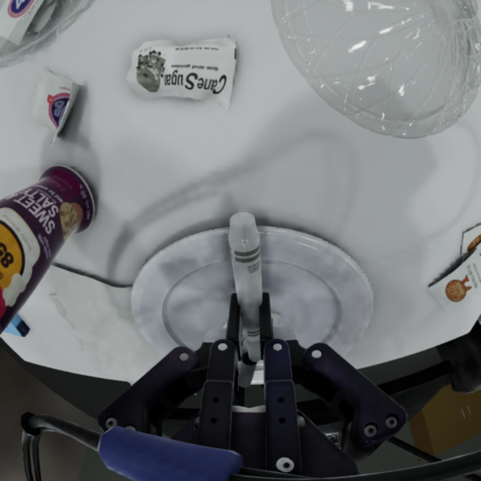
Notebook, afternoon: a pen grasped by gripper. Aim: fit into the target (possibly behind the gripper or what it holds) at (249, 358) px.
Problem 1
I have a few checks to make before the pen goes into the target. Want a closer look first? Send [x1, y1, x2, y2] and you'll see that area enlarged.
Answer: [210, 310, 310, 410]
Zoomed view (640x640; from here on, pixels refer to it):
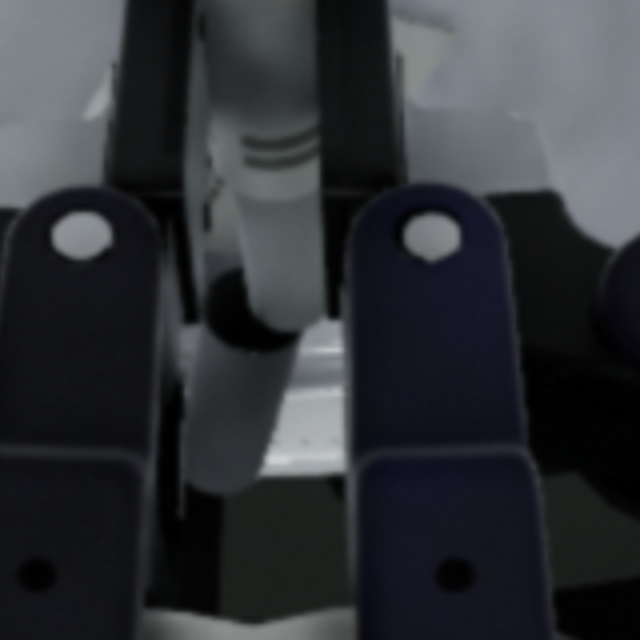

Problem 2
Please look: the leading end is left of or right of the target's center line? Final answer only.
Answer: Right

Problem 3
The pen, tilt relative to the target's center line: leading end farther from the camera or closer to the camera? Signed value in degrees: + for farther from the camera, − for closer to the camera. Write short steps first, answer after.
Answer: Leading end at x=291, y=294
50 mm back along its center line: x=271, y=74
If it were straight, that would be at x=357, y=36
The difference has a component of 48.6 px closer to the camera
At about 7.13 px/mm, that's 48.6 / 7.13 = 6.8 mm
Its back end leans asin(6.8 / 50) = 8° that way, so its leading end points farther from the camera
Answer: 8

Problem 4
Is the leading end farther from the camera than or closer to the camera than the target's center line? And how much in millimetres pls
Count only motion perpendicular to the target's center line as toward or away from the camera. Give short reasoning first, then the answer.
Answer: Leading end at x=291, y=294, target at x=255, y=309
Gap along the axis ≈ 13.5 mm
Pushed straight in, it lands at x=277, y=347
Its miss has a component of 32.2 px closer to the camera
Scale that way ≈ 6.15 px/mm
Offset = 32.2 / 6.15 = 5.2 mm
Answer: 5.2 mm closer

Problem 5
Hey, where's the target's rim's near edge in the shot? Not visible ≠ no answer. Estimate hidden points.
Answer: x=244, y=351

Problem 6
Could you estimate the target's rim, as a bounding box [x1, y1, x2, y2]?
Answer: [203, 267, 306, 352]

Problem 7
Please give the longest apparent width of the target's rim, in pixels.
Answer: 103

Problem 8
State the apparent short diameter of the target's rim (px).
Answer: 84

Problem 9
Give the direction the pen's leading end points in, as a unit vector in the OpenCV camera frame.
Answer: [0.09, 0.80, 0.59]
